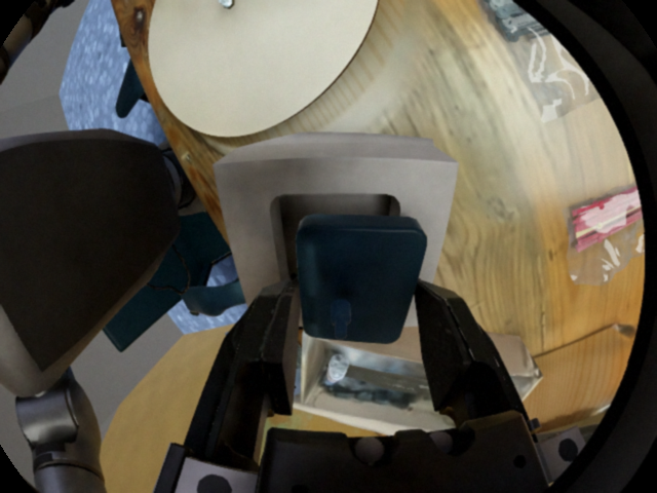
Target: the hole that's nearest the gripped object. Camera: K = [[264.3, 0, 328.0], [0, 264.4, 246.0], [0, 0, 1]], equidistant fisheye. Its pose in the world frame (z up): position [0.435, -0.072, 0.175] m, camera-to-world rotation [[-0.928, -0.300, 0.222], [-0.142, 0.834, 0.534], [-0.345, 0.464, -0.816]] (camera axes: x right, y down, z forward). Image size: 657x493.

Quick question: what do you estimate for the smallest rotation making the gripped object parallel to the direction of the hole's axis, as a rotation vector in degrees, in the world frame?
[-3, -1, -1]
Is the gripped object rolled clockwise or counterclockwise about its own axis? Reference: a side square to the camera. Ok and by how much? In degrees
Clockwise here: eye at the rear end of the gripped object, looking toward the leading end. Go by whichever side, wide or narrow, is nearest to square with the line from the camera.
8 deg clockwise
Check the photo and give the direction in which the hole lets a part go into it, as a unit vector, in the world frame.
[0.33, -0.02, -0.95]
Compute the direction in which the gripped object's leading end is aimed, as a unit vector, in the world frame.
[0.32, 0.03, -0.95]
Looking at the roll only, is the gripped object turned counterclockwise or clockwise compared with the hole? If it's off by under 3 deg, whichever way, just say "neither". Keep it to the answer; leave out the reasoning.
neither
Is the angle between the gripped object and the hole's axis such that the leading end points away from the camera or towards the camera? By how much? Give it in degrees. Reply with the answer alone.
3 deg away
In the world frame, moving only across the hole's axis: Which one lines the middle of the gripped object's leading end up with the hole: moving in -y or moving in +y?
-y
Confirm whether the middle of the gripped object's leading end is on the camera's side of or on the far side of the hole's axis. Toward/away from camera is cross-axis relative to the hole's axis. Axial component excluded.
far side
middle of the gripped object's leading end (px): (356, 280)
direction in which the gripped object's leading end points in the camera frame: [0.03, -0.51, 0.86]
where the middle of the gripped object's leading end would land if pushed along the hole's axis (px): (355, 268)
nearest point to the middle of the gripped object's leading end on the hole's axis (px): (335, 275)
